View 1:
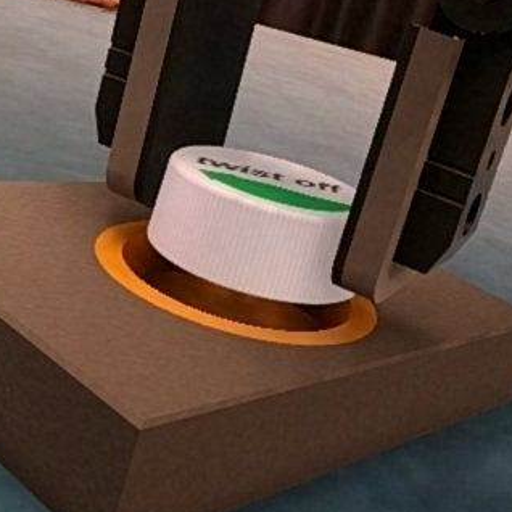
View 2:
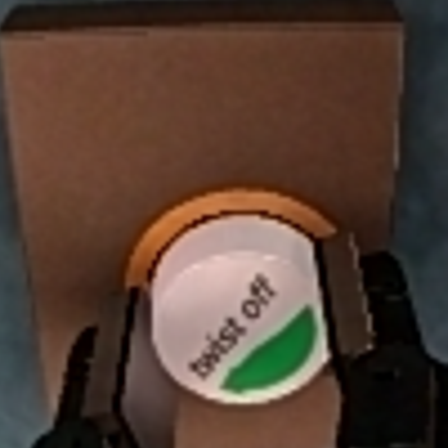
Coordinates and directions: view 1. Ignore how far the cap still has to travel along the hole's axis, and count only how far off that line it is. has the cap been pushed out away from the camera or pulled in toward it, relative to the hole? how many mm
pushed out away from the camera, 1.5 mm
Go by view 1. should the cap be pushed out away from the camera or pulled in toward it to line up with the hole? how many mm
pulled in toward the camera, 1.5 mm
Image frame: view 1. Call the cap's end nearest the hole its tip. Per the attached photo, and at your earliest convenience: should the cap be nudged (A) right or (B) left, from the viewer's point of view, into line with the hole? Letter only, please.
B
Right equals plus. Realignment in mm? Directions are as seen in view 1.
-1.4 mm
